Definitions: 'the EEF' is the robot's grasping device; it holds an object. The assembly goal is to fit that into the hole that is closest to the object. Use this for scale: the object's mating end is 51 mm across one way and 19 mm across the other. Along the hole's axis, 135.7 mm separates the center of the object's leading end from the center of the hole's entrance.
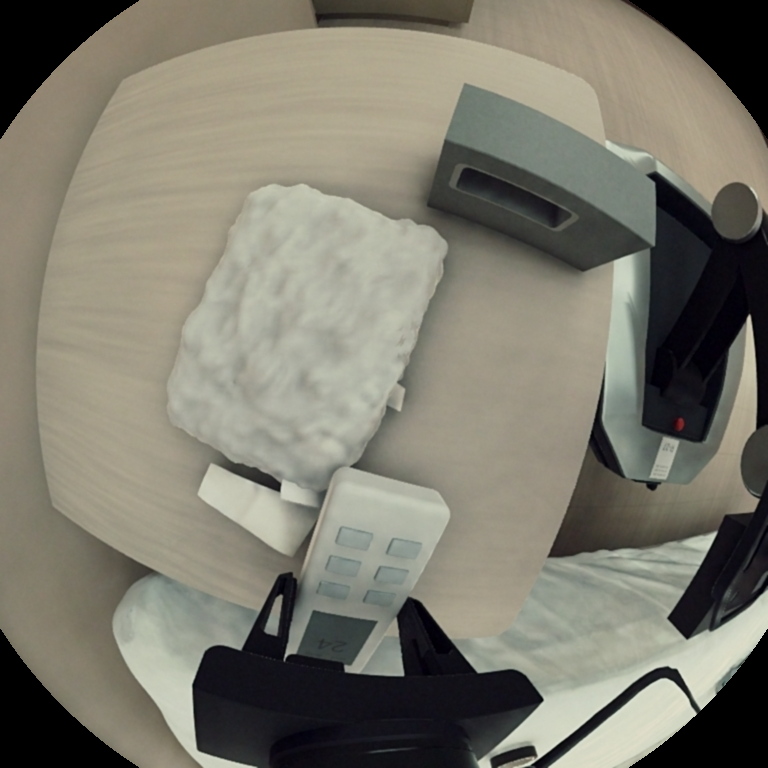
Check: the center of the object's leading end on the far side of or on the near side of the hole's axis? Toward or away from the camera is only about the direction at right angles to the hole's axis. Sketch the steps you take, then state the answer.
Leading end at (395, 486), hole at (514, 198)
Gap along the axis ≈ 135.7 mm
Pushed straight in, it lands at (489, 183)
Its miss has a component of 7.9 px to the near side
Scale that way ≈ 1.17 px/mm
Offset = 7.9 / 1.17 = 6.8 mm
So: near side
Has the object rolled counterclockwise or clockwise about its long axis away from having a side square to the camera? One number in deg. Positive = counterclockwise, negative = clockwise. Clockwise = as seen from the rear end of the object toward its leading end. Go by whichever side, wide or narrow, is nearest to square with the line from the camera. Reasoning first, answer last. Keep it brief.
Across its leading end, its midline runs from (341, 471) to (445, 498)
Square to the camera, that would run from (344, 465) to (448, 505)
So it's rolled about 19° clockwise
So: -19
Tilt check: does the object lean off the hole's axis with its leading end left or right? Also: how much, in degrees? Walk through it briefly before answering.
Leading end at (395, 486)
50 mm back along its center line: (358, 573)
If it were straight, that would be at (362, 572)
The difference has a component of 3.4 px left
At about 2.1 px/mm, that's 3.4 / 2.1 = 1.6 mm
Its rear end leans asin(1.6 / 50) = 2° that way, so its leading end points right
So: 2° right
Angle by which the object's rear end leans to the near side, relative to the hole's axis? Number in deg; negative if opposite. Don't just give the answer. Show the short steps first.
If it were straight, the object would be seen about 113° from end-on
It's seen about 112° from end-on
Its rear end leans 113 - 112 = 1° to the near side, so its leading end points to the far side
So: 1
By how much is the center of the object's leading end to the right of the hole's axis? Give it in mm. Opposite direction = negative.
-11.9
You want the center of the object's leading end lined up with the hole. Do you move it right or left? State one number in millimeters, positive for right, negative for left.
11.9
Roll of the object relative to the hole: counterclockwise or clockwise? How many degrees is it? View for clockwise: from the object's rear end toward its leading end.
8° clockwise
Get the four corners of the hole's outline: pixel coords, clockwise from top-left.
(464, 165), (574, 214), (553, 229), (454, 188)
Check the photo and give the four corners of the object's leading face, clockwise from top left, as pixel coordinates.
(341, 463), (439, 489), (451, 508), (341, 481)
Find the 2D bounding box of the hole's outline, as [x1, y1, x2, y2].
[454, 165, 574, 229]
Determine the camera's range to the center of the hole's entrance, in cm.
15.3 cm
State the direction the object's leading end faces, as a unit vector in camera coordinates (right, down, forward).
[0.34, -0.94, -0.09]
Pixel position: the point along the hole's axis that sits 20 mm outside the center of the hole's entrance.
(505, 235)
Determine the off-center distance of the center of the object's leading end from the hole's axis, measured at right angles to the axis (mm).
13.7
